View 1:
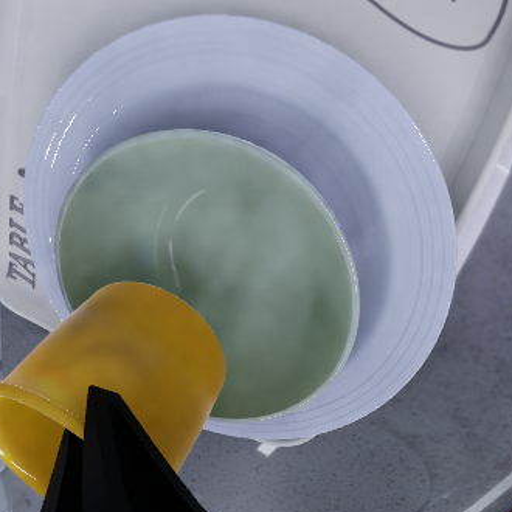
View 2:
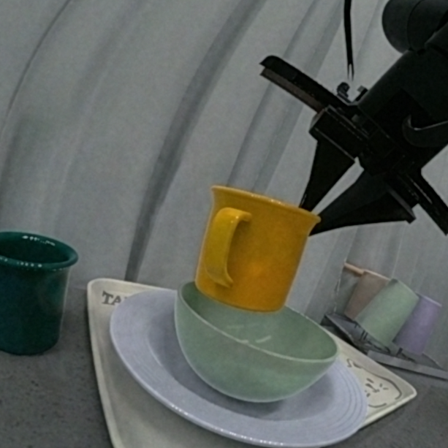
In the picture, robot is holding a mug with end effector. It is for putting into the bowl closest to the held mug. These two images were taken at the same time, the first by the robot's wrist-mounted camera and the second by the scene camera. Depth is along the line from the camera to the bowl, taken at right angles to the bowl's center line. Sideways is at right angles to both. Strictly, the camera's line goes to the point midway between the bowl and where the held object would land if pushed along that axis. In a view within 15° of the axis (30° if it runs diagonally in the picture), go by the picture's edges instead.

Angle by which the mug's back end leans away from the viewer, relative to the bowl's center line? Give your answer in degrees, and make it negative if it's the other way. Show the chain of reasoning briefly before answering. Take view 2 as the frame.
If it were straight, the mug would be seen about 76° from end-on
It's seen about 73° from end-on
Its back end leans 76 - 73 = 3° toward the viewer, so its leading end points away from the viewer
So: -3
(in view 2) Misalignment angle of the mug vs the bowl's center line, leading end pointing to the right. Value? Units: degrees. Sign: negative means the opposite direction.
5
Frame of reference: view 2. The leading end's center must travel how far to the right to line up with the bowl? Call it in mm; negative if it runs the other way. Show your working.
Leading end at (239, 293), bowl at (261, 314)
Gap along the axis ≈ 11.6 mm
Pushed straight in, it lands at (234, 307)
Its miss has a component of 27.8 px to the left
Scale that way ≈ 1.29 px/mm
Offset = 27.8 / 1.29 = 21.6 mm
So: 21.6
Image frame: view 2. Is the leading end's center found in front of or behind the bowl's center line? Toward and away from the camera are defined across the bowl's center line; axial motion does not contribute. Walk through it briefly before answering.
View 2: leading end at (239, 293), bowl at (261, 314)
View 1: leading end at (153, 347), bowl at (189, 298)
Let g be the gap along the axis, d the offset away from view 2's camera, and s the offset to the right in view 2
s ≈ -21.5 mm
In view 2 it looks 7.8 mm out along the axis: 0.96 g + 0.27 d + 0.01 s = 7.8
In view 1 it looks 1.4 mm across the axis (right is positive): -0.91 d + 0.4 s = 1.4
Solving: g = 11.4 mm, d = -11.0 mm
So: In front
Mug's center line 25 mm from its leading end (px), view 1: (123, 386)
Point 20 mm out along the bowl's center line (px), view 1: (169, 322)
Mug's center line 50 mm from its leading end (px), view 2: (258, 228)
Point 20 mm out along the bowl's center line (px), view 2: (270, 291)
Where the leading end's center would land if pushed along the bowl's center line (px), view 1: (164, 333)
